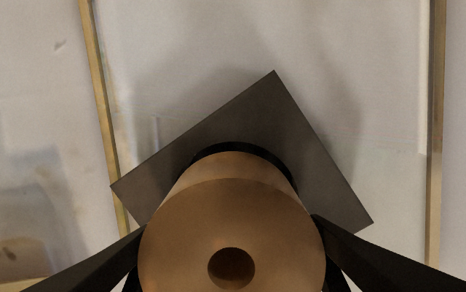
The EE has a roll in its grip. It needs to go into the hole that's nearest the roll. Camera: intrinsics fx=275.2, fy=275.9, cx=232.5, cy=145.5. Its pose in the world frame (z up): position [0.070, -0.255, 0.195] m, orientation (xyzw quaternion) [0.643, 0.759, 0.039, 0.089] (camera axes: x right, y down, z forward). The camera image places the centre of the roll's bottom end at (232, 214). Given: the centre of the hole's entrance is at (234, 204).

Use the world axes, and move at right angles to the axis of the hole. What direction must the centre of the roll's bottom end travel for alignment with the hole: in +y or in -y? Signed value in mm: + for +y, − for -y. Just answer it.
0

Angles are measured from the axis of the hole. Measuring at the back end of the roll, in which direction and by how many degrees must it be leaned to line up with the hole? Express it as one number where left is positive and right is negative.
+4°

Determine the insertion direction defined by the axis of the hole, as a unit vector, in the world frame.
[0.00, 0.00, -1.00]

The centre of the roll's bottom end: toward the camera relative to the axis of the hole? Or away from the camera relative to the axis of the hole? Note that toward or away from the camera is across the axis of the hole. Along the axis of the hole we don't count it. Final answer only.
away

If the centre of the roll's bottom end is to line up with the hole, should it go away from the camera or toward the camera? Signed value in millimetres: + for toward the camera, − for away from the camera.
4

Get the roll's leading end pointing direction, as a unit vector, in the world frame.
[0.01, -0.07, -1.00]

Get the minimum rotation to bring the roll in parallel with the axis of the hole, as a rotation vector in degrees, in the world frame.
[4, 1, 0]
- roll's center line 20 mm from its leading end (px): (232, 232)
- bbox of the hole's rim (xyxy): [172, 141, 299, 262]
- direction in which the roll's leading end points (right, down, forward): [0.01, -0.17, 0.98]
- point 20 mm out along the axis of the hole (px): (231, 220)
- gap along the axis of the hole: 4 mm
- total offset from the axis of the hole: 4 mm
